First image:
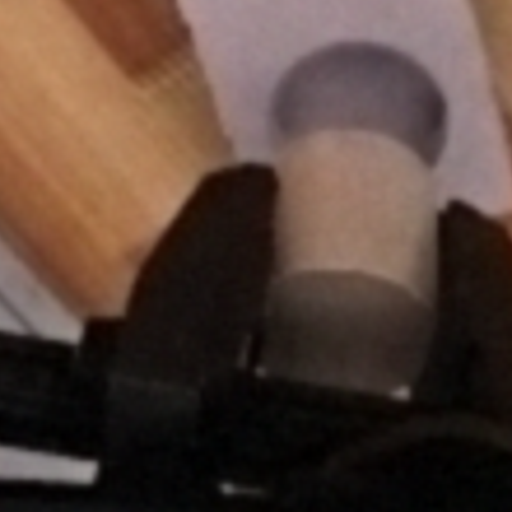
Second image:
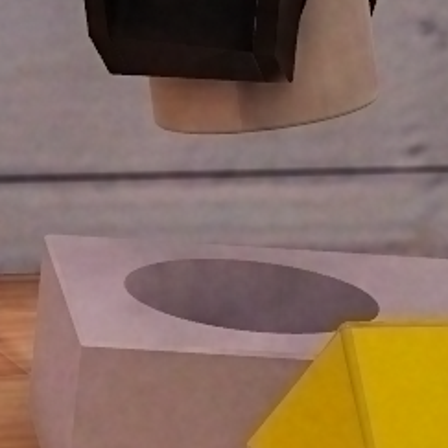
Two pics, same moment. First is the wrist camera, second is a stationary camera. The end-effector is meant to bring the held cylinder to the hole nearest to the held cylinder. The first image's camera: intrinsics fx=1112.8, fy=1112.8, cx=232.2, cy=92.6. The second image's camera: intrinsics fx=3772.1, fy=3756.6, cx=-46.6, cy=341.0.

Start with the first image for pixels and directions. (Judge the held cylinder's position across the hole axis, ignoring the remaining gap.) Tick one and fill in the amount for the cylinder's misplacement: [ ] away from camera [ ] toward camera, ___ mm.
Away from camera, 0.8 mm
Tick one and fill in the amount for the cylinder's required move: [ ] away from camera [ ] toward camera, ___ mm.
Toward camera, 0.8 mm
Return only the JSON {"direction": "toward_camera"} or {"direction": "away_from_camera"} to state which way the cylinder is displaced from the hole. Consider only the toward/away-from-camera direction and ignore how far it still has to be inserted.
{"direction": "away_from_camera"}
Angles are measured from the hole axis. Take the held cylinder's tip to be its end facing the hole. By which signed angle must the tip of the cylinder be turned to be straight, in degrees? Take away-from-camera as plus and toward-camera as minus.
+13.2°
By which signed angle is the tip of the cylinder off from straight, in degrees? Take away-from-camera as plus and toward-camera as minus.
-13.2°
